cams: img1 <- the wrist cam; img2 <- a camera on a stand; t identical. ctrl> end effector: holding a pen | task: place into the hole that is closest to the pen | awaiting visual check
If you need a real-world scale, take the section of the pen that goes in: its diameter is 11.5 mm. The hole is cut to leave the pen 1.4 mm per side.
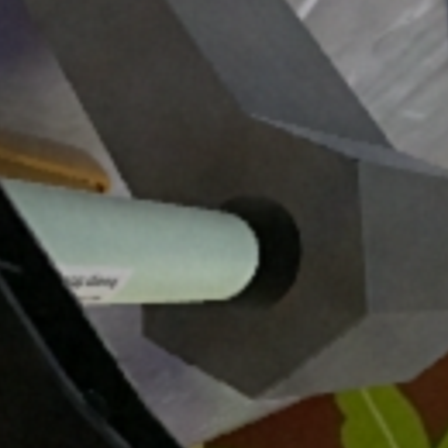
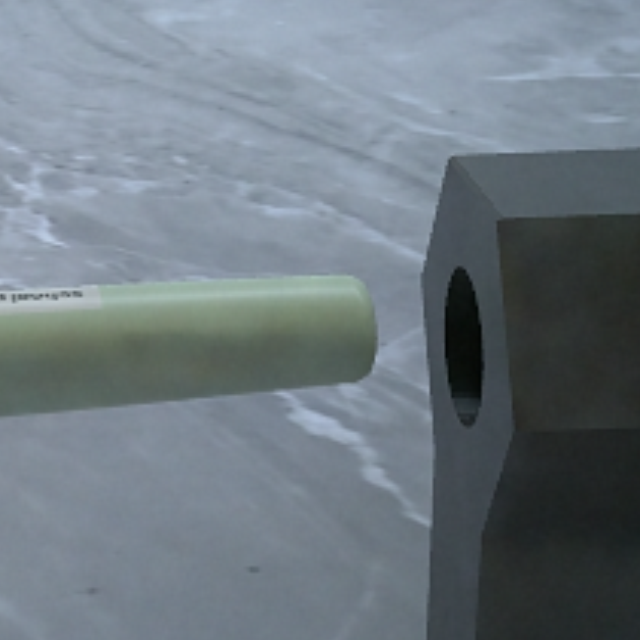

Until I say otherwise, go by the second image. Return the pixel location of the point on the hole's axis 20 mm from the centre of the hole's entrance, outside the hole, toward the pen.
(238, 355)

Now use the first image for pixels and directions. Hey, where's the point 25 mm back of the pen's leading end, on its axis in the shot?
(86, 248)

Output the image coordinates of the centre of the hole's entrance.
(247, 254)

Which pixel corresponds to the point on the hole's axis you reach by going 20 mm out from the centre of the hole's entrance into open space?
(154, 246)

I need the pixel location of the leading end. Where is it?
(227, 256)

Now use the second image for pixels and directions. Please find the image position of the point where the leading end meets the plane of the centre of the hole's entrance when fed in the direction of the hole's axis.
(460, 323)

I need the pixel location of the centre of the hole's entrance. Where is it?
(463, 347)

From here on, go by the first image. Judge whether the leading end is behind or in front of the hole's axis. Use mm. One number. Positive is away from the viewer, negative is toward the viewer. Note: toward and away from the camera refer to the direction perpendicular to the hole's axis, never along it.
-2.1

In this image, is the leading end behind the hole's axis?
no

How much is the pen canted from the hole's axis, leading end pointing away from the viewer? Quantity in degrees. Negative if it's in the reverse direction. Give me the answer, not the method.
-3

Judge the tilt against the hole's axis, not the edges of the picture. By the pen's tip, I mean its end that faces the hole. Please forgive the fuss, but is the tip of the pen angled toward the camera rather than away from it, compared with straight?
Yes

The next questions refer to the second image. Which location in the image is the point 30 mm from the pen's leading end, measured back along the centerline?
(37, 351)

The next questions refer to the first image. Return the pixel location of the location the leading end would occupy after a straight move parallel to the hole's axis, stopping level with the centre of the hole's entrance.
(262, 258)

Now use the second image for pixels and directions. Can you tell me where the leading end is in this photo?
(369, 327)

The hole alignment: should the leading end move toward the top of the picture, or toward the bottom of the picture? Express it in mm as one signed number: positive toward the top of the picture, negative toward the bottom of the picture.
-2.1

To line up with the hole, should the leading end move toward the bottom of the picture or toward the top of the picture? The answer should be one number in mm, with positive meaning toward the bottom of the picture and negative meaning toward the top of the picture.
2.1

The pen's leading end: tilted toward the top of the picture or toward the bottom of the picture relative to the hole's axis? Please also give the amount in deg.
up, 2°

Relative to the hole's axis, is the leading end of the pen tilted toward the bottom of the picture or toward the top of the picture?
up
